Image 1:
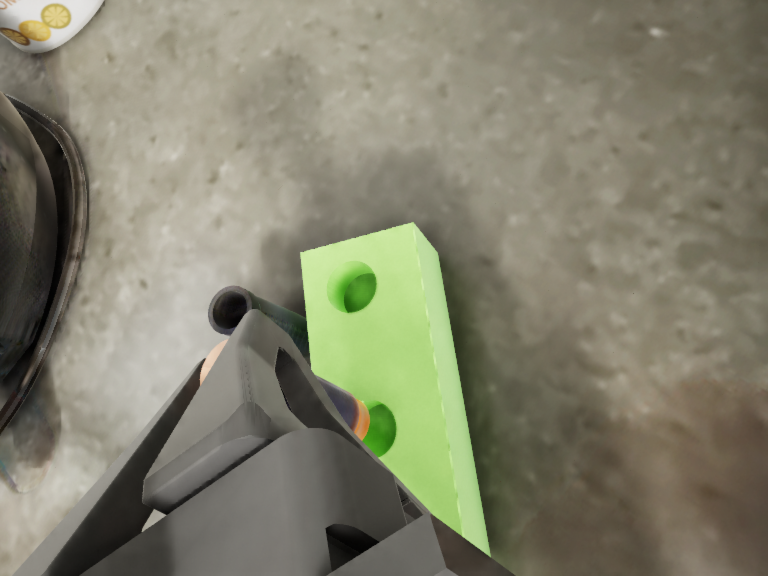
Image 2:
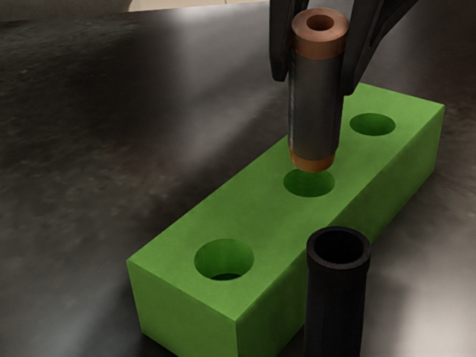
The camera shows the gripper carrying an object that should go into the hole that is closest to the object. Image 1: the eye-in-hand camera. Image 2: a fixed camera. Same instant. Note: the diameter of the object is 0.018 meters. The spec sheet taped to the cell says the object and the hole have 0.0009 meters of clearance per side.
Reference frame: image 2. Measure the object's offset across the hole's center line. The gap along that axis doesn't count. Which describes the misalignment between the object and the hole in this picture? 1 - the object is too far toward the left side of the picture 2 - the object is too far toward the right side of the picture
2

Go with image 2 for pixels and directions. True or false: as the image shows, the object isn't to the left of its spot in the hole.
True

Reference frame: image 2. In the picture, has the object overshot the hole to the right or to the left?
It has overshot to the right.

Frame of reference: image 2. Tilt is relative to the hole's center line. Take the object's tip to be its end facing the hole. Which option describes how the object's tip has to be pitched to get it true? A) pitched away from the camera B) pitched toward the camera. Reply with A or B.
B

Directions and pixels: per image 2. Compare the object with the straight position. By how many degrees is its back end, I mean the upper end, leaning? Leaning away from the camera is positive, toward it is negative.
-15°

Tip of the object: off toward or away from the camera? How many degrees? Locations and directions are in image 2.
Away, 15°

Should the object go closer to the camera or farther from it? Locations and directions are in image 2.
Farther

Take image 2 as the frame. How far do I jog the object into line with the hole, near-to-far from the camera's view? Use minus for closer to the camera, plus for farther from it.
+2 mm

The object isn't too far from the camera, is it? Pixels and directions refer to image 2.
No, it isn't.
